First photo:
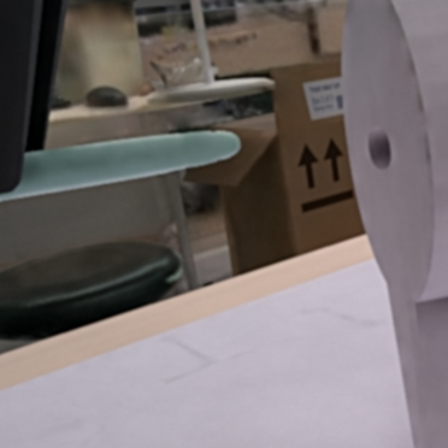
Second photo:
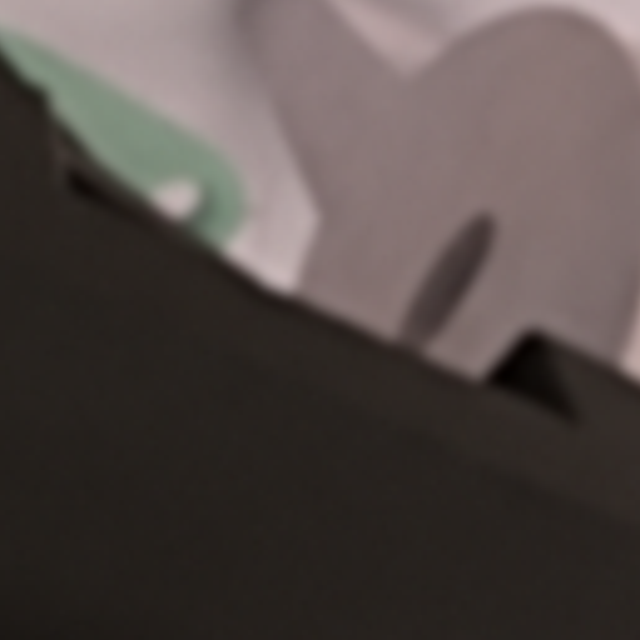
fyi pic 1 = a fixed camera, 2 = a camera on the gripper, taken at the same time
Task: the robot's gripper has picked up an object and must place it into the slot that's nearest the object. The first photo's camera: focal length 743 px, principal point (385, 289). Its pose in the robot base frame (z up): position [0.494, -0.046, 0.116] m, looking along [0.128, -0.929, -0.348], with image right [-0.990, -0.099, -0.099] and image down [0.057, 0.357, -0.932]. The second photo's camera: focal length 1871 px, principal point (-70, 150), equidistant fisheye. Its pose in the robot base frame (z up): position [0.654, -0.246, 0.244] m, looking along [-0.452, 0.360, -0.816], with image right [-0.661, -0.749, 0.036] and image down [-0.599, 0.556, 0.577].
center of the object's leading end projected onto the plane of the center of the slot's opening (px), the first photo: (376, 123)
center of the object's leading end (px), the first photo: (239, 142)
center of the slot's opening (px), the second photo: (444, 286)
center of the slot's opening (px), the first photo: (379, 148)
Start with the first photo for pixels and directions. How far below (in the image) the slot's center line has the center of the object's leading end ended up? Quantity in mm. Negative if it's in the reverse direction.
-5.3
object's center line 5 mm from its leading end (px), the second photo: (198, 211)
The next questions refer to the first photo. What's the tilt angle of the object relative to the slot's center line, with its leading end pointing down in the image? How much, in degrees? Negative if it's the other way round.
-1
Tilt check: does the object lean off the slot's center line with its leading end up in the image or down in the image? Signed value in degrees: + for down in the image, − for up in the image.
-1
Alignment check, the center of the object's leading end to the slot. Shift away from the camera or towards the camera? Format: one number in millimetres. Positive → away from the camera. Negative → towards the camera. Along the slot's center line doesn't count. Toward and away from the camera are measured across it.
1.2
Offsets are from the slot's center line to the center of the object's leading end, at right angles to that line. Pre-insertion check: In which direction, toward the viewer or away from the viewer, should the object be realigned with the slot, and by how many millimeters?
Away from the viewer, 1.2 mm
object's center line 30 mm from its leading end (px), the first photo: (88, 165)
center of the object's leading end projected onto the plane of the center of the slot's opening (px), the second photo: (455, 320)
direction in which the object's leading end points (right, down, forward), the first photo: [0.96, -0.19, 0.20]
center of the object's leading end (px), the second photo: (238, 229)
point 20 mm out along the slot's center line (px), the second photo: (302, 225)
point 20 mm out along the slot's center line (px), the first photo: (288, 161)
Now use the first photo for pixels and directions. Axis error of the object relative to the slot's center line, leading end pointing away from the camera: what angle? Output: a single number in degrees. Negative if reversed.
-1
